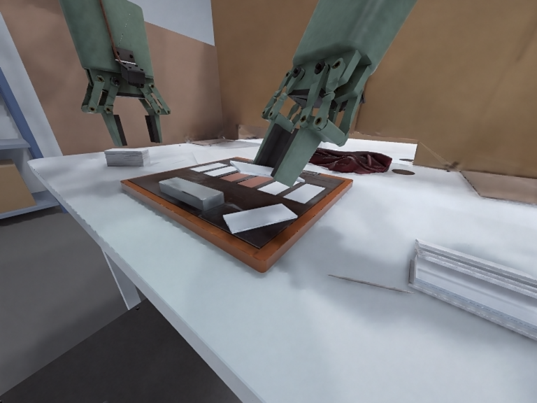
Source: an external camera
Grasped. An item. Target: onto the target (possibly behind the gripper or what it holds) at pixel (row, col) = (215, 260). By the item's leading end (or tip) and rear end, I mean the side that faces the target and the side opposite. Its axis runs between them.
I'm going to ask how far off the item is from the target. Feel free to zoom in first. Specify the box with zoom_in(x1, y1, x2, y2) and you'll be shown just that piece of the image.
zoom_in(210, 110, 360, 260)
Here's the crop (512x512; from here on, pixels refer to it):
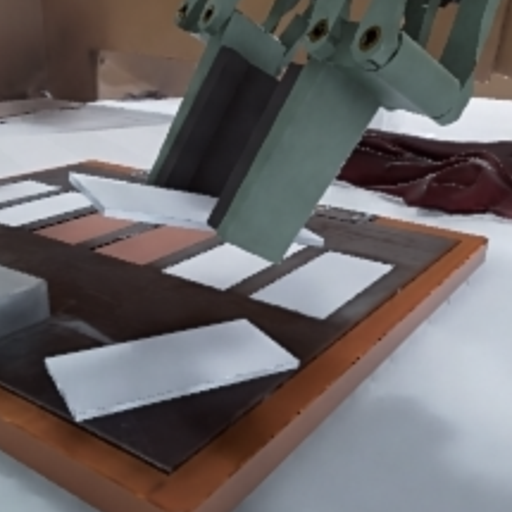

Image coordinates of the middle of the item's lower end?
(198, 214)

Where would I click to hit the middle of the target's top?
(172, 359)

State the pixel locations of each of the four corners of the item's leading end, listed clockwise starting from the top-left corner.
(68, 179), (266, 212), (322, 246), (103, 216)

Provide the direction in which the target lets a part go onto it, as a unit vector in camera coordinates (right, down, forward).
[-0.02, 0.91, 0.42]

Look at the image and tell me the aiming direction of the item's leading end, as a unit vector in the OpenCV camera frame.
[-0.26, 0.90, 0.36]

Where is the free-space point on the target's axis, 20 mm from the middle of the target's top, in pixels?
(173, 303)

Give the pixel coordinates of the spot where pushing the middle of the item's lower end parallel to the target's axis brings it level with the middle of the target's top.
(195, 341)

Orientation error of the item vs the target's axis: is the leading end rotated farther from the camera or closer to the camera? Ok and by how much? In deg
Closer, 3.0°

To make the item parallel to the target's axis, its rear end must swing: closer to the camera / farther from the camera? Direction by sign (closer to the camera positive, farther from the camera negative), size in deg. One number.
+3.0

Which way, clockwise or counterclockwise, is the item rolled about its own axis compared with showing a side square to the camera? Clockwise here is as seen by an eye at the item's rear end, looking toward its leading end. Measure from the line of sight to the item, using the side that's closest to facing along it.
Counterclockwise

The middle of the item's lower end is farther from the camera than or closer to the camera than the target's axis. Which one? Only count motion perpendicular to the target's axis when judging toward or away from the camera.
Farther

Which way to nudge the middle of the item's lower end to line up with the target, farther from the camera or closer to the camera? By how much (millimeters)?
Closer, 13.2 mm
